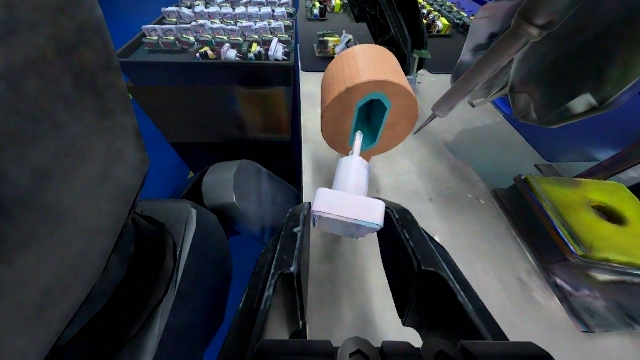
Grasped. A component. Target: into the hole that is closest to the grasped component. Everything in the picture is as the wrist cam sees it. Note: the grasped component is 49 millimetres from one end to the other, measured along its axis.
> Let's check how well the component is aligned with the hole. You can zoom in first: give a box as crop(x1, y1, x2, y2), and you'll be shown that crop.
crop(270, 60, 490, 280)
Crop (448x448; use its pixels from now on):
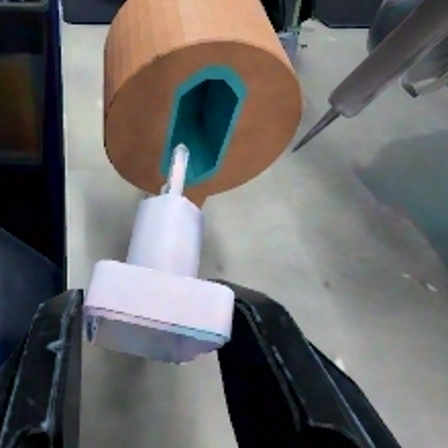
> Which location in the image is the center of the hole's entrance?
(199,135)
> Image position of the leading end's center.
(174,167)
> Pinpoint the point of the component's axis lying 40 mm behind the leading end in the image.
(149,308)
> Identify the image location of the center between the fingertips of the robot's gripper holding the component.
(143,289)
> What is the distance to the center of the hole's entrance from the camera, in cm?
12.6 cm
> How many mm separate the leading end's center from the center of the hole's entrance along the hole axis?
15.1 mm
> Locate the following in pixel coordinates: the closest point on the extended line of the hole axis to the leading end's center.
(206,170)
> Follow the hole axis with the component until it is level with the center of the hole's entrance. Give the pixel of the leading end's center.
(169,131)
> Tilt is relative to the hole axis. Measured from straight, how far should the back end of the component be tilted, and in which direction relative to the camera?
9°, toward the camera
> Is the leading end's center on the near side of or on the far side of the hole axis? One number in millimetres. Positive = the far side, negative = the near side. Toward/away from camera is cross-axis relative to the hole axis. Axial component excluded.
-3.9
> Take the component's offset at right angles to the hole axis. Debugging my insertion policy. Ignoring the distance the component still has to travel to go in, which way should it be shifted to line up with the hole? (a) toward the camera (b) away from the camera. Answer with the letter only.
b
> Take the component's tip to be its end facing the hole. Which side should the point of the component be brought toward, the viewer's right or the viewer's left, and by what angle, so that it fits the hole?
The viewer's left, 16°
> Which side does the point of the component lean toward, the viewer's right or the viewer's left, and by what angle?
The viewer's right, 16°
